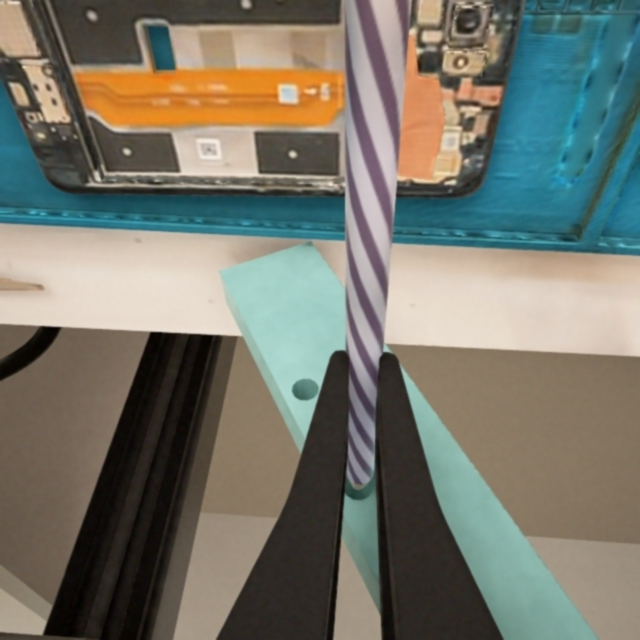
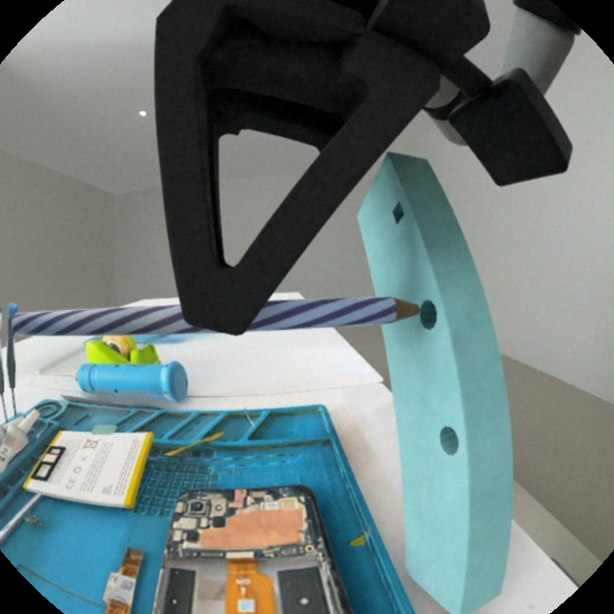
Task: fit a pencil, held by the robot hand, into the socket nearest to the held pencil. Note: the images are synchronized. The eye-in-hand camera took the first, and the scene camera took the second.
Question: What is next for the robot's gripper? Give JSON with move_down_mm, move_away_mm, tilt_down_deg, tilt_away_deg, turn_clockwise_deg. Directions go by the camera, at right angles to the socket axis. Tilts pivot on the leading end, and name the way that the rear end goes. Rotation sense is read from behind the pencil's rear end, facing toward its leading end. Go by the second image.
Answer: {"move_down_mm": 1.8, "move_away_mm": 0.4, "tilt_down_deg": 1, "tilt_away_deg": 0, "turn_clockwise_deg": 0}
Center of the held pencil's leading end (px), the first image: (358, 485)
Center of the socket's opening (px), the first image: (358, 485)
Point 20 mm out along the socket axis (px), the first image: (359, 451)
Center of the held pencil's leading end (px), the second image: (417, 309)
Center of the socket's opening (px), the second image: (428, 314)
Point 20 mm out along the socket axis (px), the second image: (367, 319)
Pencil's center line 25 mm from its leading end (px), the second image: (335, 313)
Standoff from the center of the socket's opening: 4.0 mm
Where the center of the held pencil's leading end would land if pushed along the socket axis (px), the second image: (428, 308)
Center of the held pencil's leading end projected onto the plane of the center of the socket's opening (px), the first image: (357, 491)
